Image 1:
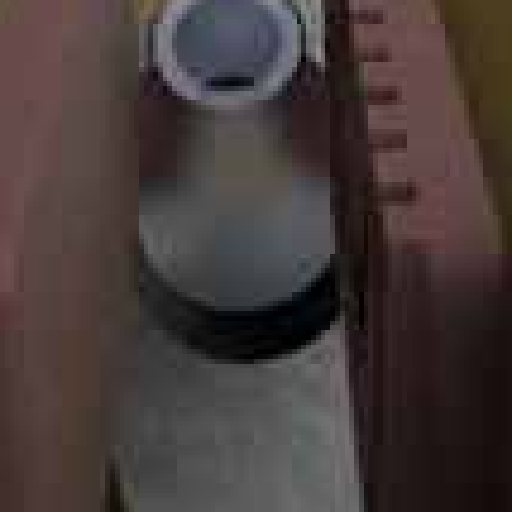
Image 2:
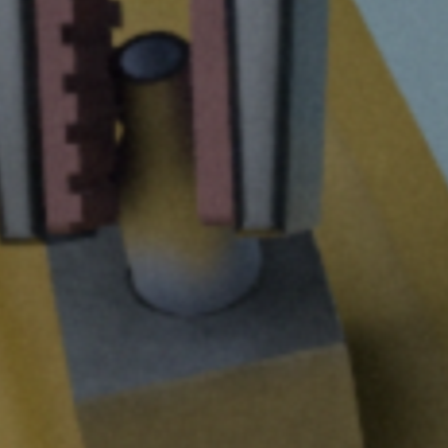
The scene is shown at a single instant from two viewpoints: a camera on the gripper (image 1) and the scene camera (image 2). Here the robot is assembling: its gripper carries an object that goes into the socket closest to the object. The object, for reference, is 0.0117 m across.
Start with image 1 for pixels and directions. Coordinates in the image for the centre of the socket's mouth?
(245, 246)

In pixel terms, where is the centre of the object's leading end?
(240, 214)

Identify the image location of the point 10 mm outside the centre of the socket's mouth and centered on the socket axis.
(242, 203)

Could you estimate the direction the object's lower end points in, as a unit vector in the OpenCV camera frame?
[0.04, 0.30, 0.95]

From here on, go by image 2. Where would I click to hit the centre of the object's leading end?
(197, 270)

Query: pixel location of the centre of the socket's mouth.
(199, 267)

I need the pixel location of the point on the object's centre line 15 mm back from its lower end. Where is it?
(170, 146)

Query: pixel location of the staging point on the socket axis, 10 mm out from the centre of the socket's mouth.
(182, 180)

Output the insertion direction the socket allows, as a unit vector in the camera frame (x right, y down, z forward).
[0.11, 0.71, 0.70]

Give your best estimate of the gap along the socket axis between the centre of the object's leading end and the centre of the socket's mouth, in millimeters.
1.1

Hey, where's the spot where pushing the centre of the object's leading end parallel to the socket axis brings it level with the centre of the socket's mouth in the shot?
(199, 279)

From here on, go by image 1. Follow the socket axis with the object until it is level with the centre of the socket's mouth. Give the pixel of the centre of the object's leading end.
(240, 218)

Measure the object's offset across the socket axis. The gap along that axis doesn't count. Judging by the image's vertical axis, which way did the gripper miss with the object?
Up

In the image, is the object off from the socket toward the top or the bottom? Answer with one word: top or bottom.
top

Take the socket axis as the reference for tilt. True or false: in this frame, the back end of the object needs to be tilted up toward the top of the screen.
False

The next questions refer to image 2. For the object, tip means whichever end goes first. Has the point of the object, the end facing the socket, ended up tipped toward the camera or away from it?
Away from it

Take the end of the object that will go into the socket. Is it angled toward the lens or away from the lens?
Away from the lens
